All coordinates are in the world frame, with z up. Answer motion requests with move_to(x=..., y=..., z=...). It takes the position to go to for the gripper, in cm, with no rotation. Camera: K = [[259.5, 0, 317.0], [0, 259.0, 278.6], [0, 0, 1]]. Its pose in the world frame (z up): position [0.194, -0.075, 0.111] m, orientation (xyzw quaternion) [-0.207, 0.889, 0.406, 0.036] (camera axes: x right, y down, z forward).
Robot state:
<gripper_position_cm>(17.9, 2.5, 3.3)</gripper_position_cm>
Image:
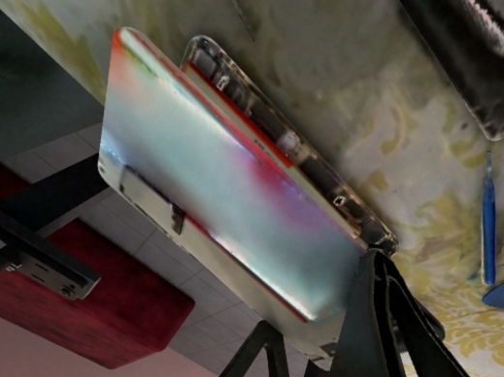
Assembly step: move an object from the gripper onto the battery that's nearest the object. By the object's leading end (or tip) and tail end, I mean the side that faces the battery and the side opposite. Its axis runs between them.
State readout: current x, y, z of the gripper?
(17.9, 2.5, 3.3)
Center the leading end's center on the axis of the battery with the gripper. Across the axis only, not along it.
move_to(x=20.2, y=3.2, z=3.3)
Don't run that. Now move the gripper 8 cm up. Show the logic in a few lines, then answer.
Now at (17.9, 2.5, 3.3)
Move by (0.0, 0.0, 8.0)
x: 17.9 + 0.0 = 17.9
y: 2.5 + 0.0 = 2.5
z: 3.3 + 8.0 = 11.3
=> move_to(x=17.9, y=2.5, z=11.3)
